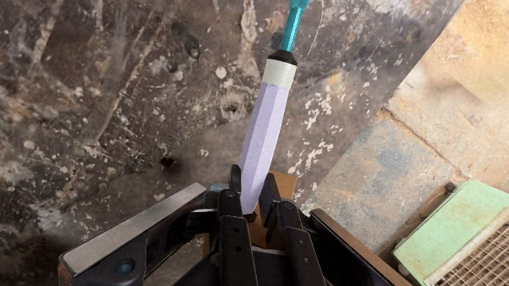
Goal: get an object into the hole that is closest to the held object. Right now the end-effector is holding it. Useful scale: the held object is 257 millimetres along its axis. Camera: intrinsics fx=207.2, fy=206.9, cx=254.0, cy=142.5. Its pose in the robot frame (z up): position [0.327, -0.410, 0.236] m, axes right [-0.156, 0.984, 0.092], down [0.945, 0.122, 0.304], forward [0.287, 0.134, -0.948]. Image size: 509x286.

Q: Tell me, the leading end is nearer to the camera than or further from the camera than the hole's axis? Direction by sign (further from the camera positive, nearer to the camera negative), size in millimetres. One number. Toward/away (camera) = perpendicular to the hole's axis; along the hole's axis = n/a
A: 3.7

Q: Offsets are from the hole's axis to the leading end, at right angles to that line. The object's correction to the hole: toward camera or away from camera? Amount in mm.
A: Toward camera, 3.7 mm.

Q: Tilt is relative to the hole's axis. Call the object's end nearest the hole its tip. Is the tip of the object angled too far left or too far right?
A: Too far left

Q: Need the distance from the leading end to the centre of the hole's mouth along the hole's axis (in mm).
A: 4.5 mm

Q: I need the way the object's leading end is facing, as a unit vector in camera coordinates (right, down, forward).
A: [-0.24, 0.92, 0.29]

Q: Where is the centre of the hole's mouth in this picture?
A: [241, 213]

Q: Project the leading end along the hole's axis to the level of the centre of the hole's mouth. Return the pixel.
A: [242, 211]

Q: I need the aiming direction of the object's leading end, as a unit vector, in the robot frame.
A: [1.00, -0.09, -0.02]

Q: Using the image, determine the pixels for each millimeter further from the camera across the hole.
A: 0.8

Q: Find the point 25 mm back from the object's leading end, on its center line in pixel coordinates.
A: [250, 178]

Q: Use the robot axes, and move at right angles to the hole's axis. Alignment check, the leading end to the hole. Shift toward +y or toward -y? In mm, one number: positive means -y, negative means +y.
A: 0.5

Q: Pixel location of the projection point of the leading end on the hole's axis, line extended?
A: [242, 209]

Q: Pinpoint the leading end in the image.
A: [242, 206]

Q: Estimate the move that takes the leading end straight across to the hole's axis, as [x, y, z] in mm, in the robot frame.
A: [0.0, -0.5, 3.6]

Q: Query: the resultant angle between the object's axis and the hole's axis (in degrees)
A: 5°
